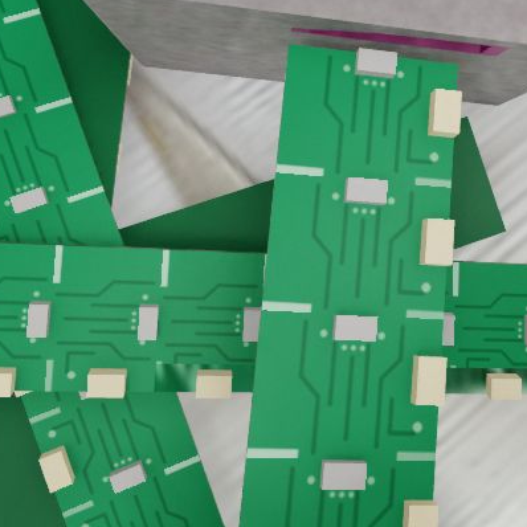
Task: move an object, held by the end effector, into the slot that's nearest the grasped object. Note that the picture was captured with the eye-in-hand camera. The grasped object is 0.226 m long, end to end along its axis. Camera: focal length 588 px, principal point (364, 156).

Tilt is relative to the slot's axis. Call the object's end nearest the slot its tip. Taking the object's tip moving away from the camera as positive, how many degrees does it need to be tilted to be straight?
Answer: -3°
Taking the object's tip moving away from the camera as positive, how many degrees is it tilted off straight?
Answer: 3°
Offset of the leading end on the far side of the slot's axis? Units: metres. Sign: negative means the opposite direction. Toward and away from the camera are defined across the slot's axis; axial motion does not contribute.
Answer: -0.0001
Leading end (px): (375, 52)
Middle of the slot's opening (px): (399, 39)
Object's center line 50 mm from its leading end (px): (353, 345)
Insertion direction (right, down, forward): [0.08, -0.99, 0.10]
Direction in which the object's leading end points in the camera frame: [0.08, -0.99, 0.15]
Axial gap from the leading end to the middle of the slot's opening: 0.0028 m
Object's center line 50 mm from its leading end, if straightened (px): (353, 342)
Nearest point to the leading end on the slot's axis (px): (398, 54)
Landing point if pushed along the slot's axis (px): (376, 37)
